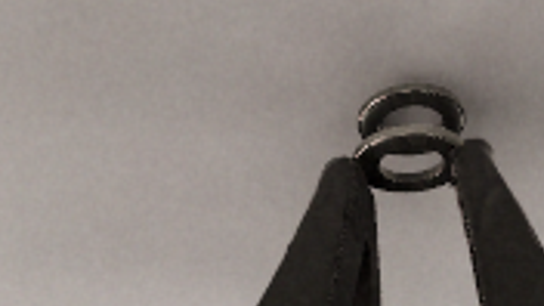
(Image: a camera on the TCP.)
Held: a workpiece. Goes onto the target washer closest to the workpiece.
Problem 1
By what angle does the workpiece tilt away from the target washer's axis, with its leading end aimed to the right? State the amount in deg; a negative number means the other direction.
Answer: 0
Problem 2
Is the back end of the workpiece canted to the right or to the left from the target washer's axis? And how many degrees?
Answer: 0 deg
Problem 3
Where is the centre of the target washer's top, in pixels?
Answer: (412, 126)
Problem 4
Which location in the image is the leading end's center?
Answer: (410, 156)
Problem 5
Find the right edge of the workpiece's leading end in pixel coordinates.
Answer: (468, 151)
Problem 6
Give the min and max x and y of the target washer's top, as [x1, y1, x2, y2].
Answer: [357, 91, 466, 157]
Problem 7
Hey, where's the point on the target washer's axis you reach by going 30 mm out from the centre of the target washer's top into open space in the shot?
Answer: (428, 284)
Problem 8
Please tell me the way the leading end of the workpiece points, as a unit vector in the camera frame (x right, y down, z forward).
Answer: [-0.09, -0.83, 0.56]
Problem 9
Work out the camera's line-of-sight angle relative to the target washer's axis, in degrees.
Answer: 53
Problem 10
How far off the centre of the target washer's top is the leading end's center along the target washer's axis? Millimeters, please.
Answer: 8 mm
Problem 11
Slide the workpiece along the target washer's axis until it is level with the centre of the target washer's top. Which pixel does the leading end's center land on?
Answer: (407, 120)
